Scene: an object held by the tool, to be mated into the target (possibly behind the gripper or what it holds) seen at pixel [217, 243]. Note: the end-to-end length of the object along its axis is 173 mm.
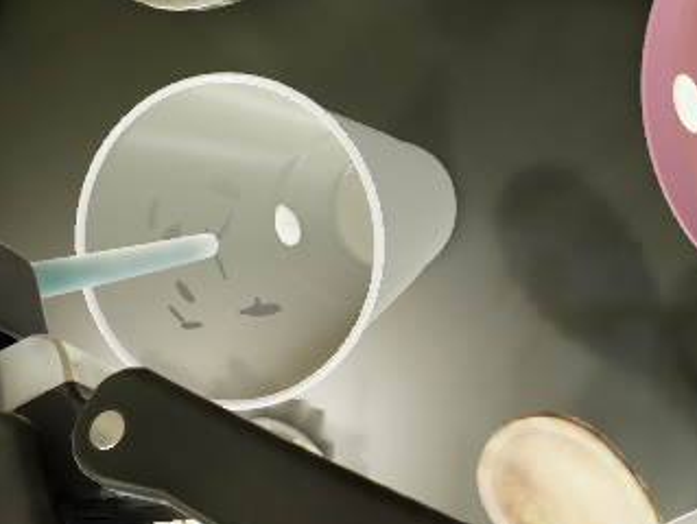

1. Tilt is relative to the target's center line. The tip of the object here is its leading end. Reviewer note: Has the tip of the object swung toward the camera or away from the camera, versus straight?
The tip has swung 11° away from the camera.
